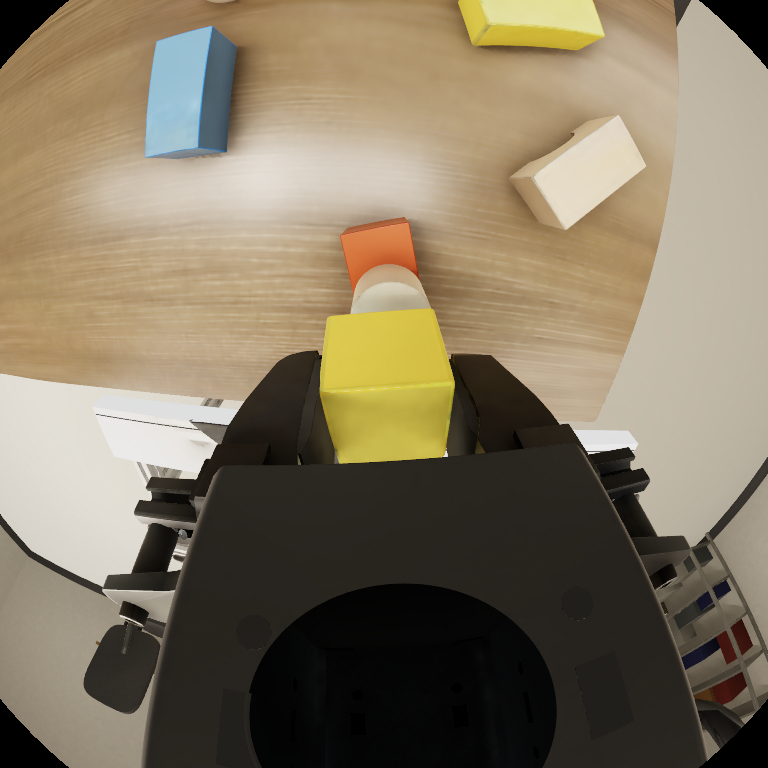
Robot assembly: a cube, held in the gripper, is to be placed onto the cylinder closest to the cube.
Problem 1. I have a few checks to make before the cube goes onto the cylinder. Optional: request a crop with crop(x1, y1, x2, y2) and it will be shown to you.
crop(260, 180, 510, 430)
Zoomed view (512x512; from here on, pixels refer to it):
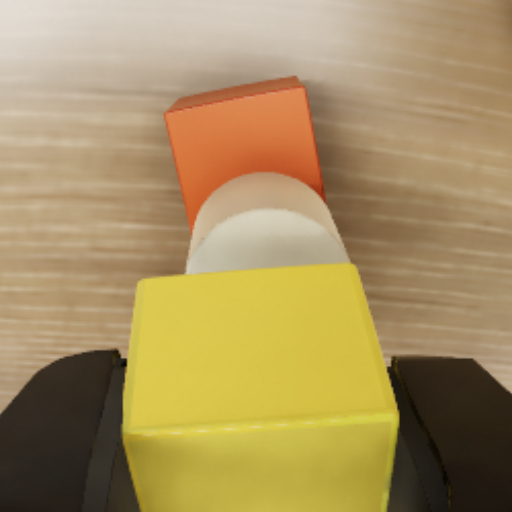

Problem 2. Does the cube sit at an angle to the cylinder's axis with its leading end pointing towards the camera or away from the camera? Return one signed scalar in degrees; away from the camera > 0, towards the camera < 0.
-13

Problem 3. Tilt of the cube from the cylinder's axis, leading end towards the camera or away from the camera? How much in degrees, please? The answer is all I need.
13° towards

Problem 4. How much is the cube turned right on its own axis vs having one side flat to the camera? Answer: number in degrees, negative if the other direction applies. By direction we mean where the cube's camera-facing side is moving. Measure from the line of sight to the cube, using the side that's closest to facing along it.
0

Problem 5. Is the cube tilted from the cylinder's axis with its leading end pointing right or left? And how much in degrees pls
1° left

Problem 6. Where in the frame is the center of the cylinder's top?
[268, 292]

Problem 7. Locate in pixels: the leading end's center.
[252, 351]

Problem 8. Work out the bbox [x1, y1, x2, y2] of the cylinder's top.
[182, 209, 354, 369]

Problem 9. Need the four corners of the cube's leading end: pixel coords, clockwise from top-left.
[135, 276], [357, 259], [350, 415], [166, 429]

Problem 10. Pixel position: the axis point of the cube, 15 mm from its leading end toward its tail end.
[258, 425]

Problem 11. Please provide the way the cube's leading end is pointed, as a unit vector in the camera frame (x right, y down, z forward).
[-0.05, -0.71, 0.71]

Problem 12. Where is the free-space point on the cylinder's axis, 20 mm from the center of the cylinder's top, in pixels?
[273, 342]

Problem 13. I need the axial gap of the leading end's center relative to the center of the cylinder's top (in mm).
21.6

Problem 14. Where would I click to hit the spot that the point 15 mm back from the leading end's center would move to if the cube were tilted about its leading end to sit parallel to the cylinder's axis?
[254, 404]

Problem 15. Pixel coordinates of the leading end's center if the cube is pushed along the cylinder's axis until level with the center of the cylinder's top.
[251, 296]
